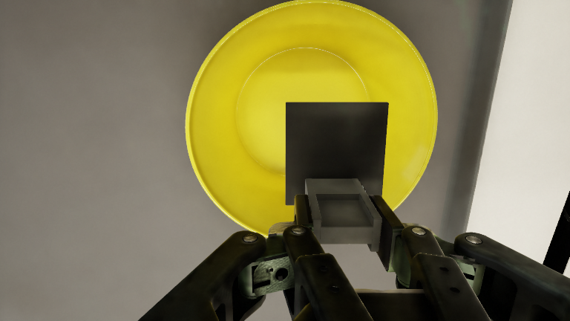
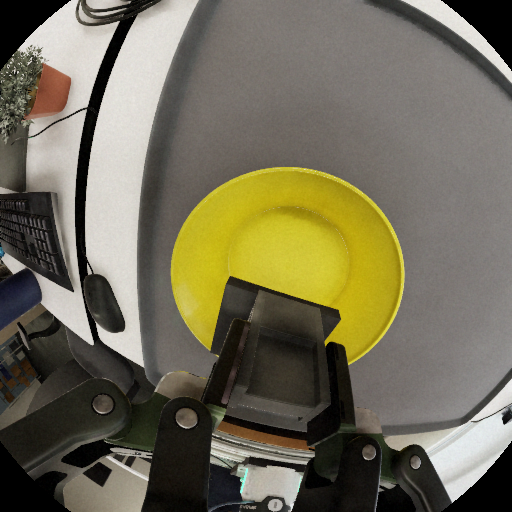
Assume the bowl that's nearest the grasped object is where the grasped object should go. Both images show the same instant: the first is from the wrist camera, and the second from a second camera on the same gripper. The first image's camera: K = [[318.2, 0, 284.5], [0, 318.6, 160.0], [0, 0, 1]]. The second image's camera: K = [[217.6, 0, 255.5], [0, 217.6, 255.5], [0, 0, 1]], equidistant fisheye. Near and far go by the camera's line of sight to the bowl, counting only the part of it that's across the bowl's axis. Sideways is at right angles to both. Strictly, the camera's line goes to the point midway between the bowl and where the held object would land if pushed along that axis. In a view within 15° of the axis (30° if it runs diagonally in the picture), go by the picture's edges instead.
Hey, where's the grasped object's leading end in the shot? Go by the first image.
(333, 153)
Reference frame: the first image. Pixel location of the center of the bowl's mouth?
(313, 139)
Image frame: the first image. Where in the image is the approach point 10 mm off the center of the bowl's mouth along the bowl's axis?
(315, 144)
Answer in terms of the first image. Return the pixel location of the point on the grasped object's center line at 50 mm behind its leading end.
(351, 185)
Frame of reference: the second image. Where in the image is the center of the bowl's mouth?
(285, 300)
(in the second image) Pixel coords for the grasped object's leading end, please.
(267, 334)
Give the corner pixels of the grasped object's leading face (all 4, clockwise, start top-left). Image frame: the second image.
(230, 275), (339, 309), (294, 373), (210, 350)
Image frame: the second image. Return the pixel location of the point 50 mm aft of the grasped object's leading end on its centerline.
(254, 415)
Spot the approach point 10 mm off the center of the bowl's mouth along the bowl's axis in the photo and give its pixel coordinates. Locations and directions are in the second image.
(284, 308)
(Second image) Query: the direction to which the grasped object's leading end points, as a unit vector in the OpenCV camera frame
[0.14, -0.41, 0.90]
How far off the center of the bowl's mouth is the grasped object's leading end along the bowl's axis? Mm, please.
36.6 mm
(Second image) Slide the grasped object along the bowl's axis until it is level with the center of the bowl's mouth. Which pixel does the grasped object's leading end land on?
(274, 300)
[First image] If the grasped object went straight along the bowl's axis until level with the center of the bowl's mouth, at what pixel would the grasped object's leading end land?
(323, 135)
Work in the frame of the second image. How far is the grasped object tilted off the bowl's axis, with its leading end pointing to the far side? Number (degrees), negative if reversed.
-4
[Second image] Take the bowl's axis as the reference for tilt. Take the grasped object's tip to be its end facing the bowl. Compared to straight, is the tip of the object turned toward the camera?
Yes
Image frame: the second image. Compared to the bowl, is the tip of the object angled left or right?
Left.
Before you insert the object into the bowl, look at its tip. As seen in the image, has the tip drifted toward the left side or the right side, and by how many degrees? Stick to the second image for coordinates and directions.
The left side, 2 degrees
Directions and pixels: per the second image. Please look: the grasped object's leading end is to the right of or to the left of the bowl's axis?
Left
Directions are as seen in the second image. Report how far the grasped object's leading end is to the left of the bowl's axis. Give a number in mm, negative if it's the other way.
7.9
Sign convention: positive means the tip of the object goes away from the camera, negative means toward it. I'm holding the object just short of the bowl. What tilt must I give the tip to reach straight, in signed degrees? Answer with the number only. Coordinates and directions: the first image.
-4
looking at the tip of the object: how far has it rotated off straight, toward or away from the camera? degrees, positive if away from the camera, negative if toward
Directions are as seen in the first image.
+4°
